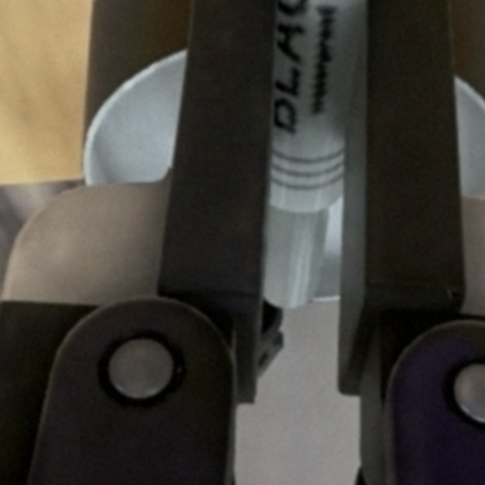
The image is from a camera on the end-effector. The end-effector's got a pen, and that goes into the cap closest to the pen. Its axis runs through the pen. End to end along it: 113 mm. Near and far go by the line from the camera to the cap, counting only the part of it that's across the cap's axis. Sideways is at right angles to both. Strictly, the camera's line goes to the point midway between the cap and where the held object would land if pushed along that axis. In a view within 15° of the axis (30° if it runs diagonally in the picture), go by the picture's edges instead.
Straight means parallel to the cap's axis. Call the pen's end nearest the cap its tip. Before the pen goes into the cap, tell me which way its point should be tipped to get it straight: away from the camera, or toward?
Toward

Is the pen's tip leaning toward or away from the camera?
It's leaning away from the camera.

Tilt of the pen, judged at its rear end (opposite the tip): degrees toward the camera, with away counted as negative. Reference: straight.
12°

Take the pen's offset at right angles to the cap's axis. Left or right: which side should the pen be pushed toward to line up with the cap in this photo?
left

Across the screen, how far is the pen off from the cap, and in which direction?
3.1 mm to the right

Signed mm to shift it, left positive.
3.1 mm

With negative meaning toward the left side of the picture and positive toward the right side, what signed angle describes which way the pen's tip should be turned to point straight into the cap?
-14°

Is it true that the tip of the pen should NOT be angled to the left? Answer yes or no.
no
